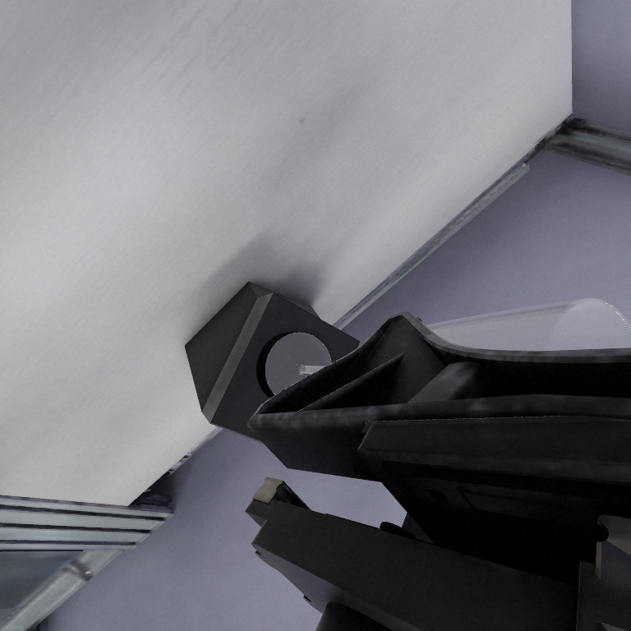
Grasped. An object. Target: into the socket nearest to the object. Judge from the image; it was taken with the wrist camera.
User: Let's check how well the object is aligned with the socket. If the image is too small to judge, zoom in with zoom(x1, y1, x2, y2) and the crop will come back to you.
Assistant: zoom(220, 300, 380, 460)
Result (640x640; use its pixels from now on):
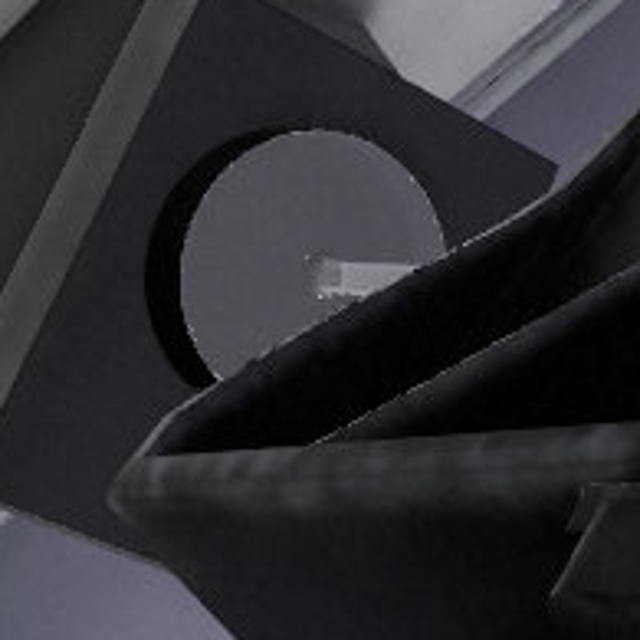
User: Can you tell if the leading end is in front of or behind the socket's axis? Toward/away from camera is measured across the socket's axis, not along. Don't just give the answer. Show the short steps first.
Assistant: Leading end at (317, 274), socket at (285, 271)
Gap along the axis ≈ 3.8 mm
Pushed straight in, it lands at (310, 272)
Its miss has a component of 24.0 px away from the viewer
Scale that way ≈ 4.63 px/mm
Offset = 24.0 / 4.63 = 5.2 mm
So: behind
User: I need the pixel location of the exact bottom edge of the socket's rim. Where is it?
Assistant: (252, 416)
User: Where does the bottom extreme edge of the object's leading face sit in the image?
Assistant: (287, 419)
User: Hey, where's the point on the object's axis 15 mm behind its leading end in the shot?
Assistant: (348, 277)
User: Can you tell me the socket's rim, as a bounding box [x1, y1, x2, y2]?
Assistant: [144, 126, 414, 417]
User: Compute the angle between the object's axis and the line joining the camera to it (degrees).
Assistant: 23
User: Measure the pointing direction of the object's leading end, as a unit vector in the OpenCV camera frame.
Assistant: [-0.43, 0.10, 0.90]
